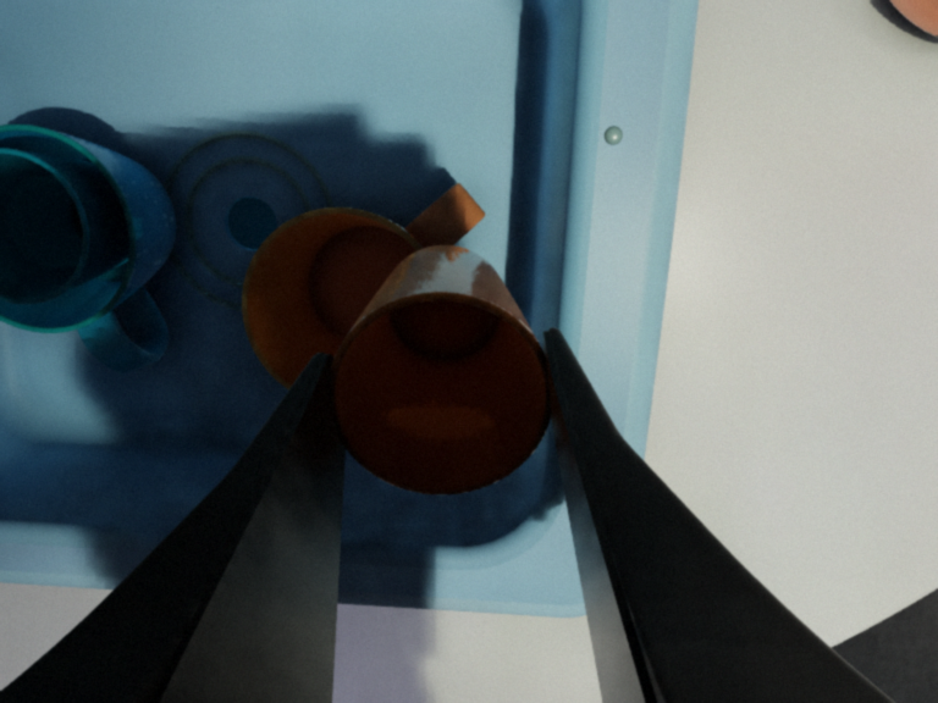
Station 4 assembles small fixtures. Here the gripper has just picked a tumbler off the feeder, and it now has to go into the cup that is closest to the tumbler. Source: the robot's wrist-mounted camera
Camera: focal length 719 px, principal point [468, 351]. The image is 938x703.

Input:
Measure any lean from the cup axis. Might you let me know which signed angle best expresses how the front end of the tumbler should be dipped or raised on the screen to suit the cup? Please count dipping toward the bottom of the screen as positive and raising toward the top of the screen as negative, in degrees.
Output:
+8°

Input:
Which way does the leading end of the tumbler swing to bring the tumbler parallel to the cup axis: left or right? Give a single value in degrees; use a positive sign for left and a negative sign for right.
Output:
-4

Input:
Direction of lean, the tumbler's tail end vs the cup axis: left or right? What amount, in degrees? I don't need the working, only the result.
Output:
Right, 4°

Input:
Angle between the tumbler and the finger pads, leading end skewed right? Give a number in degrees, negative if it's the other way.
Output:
-2

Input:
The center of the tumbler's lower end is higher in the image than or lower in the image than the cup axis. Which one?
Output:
Higher

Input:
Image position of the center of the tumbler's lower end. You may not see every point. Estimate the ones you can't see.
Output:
[445, 303]

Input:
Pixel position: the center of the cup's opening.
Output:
[342, 312]

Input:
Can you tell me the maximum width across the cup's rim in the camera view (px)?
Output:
197 px

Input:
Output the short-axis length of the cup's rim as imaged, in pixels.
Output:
185 px

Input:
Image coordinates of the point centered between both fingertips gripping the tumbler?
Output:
[432, 350]

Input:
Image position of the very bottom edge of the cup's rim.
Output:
[347, 404]

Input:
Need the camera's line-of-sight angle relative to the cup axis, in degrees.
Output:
18°

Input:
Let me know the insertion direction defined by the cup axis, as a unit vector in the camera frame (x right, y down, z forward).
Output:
[0.05, -0.26, 0.96]

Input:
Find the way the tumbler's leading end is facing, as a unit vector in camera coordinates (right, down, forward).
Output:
[-0.02, -0.40, 0.92]

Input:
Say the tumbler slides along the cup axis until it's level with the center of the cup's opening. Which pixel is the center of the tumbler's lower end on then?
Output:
[451, 287]

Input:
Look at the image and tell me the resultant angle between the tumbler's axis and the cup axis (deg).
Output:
9°
